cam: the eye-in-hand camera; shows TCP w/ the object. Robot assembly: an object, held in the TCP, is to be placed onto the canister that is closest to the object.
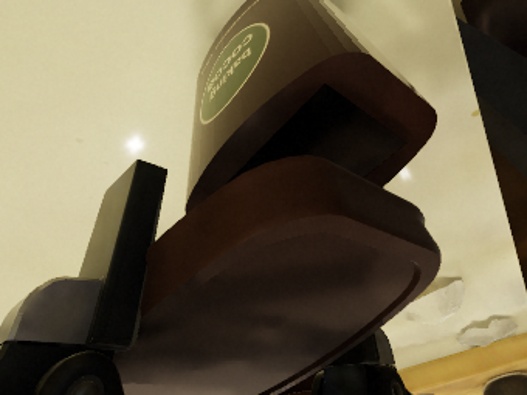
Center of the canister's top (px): (304, 173)
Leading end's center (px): (245, 296)
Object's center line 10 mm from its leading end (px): (252, 336)
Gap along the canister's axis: 37 mm
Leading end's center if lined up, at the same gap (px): (334, 273)
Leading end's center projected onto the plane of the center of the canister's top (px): (238, 192)

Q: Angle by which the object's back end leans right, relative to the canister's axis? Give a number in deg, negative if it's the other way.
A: 6

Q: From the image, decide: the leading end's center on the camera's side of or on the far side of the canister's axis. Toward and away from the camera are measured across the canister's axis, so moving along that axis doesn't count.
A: Far side

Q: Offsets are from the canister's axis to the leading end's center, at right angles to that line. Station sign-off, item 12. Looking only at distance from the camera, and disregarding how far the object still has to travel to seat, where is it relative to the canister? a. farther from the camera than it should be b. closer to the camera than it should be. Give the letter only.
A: a
